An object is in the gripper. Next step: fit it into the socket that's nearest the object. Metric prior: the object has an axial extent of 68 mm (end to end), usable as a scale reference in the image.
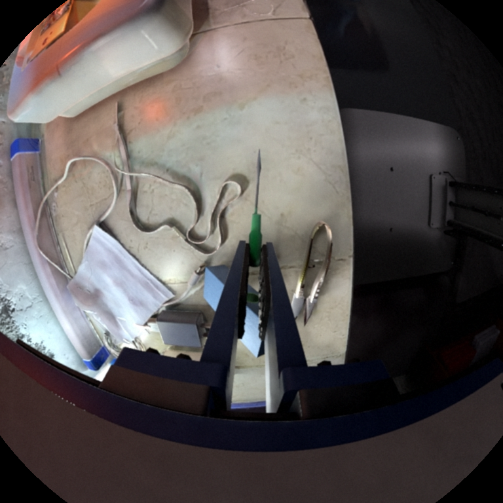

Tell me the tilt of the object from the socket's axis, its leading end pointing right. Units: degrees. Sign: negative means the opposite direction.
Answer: +7
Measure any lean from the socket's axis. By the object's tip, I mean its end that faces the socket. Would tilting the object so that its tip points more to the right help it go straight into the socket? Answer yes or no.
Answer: no
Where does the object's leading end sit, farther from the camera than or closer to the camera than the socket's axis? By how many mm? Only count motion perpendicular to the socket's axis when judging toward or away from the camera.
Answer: closer, 5.8 mm
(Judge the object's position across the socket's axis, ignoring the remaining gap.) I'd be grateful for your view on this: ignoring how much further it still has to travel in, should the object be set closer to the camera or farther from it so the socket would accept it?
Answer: farther
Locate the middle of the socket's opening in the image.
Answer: (251,297)
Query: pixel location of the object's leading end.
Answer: (254,265)
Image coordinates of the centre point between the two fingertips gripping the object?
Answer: (254,262)
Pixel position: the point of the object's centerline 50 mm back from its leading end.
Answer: (258,180)
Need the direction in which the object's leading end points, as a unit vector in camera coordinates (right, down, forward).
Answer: [-0.04, 0.95, 0.31]
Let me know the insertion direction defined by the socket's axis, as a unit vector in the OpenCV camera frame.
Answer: [-0.16, 0.93, 0.33]
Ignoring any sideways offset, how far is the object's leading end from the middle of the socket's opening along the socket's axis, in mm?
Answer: 26.0 mm
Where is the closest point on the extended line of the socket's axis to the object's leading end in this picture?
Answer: (258,262)
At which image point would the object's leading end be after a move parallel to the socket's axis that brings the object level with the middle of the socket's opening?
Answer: (247,301)
